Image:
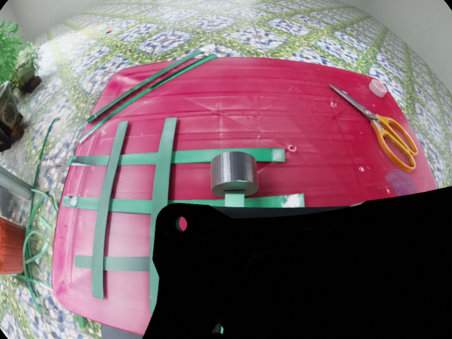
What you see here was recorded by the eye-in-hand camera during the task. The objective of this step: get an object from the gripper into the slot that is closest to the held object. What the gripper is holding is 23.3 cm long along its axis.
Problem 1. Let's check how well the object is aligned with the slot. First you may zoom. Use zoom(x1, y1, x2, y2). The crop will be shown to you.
zoom(170, 140, 270, 240)
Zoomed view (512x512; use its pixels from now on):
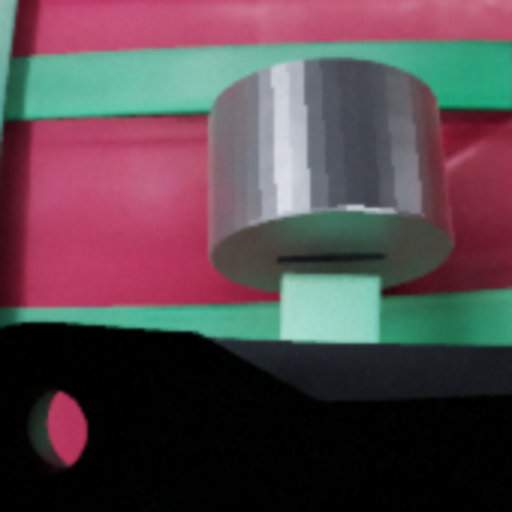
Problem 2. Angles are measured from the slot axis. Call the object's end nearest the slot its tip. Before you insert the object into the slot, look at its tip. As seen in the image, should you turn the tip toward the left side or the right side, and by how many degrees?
The left side, 4 degrees
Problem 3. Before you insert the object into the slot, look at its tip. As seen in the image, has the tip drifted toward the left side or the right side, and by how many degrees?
The right side, 4 degrees
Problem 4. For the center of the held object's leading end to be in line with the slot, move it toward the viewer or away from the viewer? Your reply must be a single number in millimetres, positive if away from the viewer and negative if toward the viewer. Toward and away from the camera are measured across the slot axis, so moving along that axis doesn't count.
4.0
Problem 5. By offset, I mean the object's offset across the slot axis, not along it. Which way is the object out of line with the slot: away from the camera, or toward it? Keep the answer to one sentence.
It is out of line toward the camera.
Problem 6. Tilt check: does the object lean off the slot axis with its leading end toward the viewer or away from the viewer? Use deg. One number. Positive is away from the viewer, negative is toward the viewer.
0
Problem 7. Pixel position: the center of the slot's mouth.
(331, 258)
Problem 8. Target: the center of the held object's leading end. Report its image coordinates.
(331, 275)
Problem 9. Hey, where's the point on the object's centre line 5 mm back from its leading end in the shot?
(330, 304)
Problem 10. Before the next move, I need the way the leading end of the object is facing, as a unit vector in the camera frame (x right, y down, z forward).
[0.03, -0.90, 0.44]
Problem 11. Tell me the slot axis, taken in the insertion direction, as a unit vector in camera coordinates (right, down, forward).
[-0.03, -0.89, 0.45]
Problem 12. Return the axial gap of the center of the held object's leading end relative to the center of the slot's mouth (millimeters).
4.5
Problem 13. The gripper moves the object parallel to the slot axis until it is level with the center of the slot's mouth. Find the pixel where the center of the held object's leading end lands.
(329, 249)
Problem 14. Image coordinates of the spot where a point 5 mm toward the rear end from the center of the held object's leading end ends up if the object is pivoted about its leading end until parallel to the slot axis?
(332, 304)
